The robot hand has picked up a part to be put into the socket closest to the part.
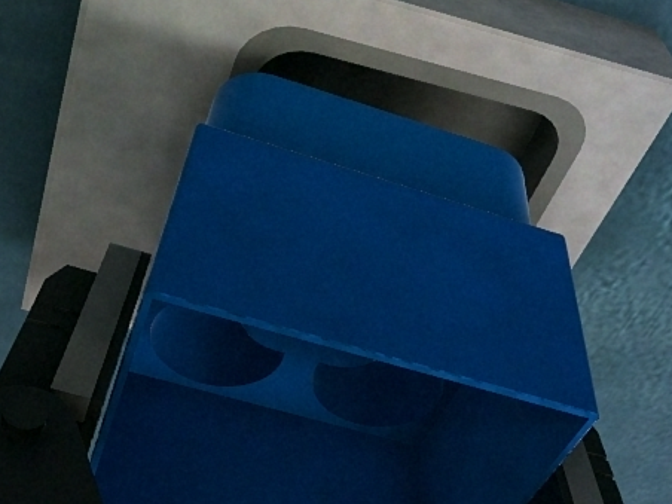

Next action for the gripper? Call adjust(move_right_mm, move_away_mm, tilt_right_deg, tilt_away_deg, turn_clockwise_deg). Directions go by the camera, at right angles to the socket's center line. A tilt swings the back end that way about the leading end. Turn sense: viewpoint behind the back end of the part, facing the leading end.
adjust(7.8, 0.8, 6, 0, -1)
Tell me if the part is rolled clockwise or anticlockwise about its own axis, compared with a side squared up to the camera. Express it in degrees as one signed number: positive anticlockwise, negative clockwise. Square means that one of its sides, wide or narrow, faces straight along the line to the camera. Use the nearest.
-15
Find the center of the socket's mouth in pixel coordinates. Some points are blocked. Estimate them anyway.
[371, 205]
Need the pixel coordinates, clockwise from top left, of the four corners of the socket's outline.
[266, 39], [574, 121], [453, 333], [187, 281]
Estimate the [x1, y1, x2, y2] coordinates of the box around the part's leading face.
[152, 58, 539, 359]
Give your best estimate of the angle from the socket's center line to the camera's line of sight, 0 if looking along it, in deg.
40°
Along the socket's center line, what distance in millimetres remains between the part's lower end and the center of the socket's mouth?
6.4 mm
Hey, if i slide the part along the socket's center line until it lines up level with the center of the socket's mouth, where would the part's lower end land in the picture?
[332, 205]
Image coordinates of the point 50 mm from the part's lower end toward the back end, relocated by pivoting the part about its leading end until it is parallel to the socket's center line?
[346, 442]
